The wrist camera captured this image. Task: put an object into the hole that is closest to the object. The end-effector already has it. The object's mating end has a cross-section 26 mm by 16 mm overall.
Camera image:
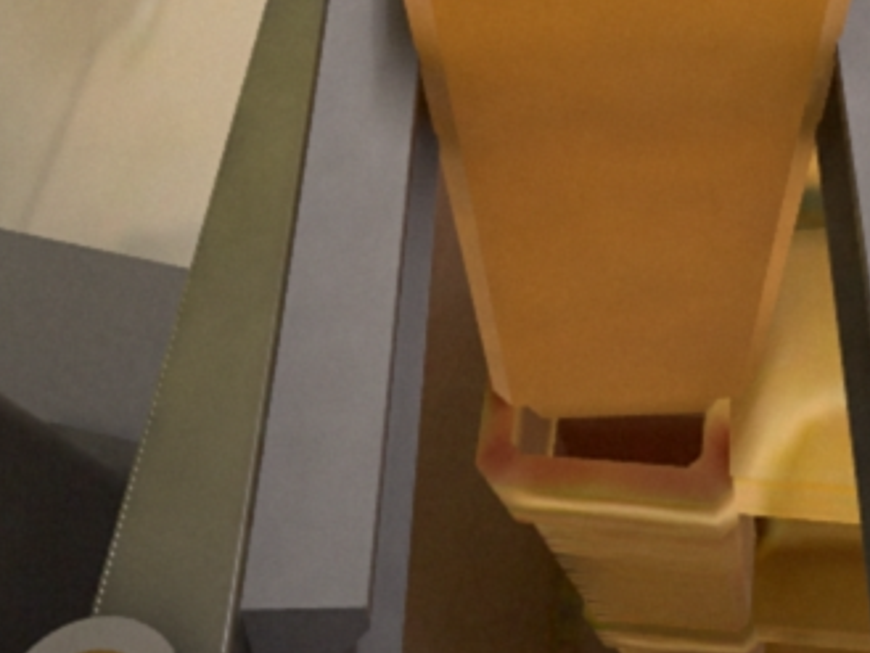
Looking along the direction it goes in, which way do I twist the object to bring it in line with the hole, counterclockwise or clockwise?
Twist it 7.8° clockwise.
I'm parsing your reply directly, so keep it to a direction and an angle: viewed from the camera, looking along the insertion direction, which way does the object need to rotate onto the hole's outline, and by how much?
clockwise 7.8°
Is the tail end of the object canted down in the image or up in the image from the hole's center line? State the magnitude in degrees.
up, 0.3°
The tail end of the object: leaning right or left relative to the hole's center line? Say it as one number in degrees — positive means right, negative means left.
4.7
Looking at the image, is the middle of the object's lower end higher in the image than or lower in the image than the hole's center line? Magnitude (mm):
higher, 4.3 mm
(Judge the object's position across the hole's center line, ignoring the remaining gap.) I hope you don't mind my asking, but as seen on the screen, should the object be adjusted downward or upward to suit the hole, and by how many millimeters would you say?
Downward, 4.3 mm
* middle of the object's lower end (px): (622, 357)
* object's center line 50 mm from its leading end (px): (623, 242)
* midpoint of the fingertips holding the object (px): (626, 3)
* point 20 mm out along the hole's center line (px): (598, 363)
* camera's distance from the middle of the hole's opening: 27.6 cm
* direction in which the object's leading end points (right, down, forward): [-0.02, 0.48, 0.88]
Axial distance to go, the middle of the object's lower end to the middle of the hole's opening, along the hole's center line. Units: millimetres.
Unclear when looking along the axis: roughly 1 to 30 mm. A side view would help.
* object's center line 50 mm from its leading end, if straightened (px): (588, 245)
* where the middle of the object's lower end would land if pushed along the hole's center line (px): (625, 369)
